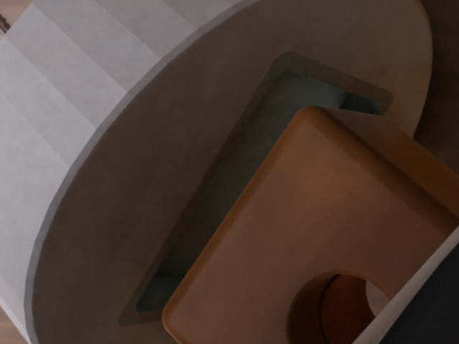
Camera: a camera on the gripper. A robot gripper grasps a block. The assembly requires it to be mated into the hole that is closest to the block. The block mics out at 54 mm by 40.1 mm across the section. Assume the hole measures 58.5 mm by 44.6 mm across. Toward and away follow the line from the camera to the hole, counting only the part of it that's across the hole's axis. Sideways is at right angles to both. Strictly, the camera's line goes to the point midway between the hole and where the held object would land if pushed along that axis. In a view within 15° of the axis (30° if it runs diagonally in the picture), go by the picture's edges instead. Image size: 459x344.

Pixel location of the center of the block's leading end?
[272, 206]
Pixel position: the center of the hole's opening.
[268, 200]
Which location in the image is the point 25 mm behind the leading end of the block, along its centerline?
[360, 285]
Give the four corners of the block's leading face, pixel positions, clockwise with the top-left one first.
[300, 99], [374, 112], [252, 282], [152, 316]
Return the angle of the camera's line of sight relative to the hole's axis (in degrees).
61.8°
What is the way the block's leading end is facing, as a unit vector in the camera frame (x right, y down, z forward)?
[-0.73, -0.62, 0.27]
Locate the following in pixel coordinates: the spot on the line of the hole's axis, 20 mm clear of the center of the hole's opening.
[331, 258]
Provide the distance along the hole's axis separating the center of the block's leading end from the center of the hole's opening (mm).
4 mm
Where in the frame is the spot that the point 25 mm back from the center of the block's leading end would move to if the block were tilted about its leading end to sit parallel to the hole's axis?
[356, 283]
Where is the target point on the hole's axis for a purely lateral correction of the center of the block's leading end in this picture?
[281, 212]
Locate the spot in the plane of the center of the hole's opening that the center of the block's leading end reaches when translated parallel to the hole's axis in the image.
[259, 194]
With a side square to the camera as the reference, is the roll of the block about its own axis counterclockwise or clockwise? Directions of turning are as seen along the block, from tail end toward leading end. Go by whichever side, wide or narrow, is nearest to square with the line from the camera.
Counterclockwise
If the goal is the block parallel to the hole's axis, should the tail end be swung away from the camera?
No
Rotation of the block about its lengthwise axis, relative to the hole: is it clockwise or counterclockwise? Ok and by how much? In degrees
Counterclockwise, 0.3°
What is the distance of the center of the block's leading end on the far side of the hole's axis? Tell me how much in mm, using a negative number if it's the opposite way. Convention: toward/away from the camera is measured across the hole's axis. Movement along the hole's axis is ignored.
-5
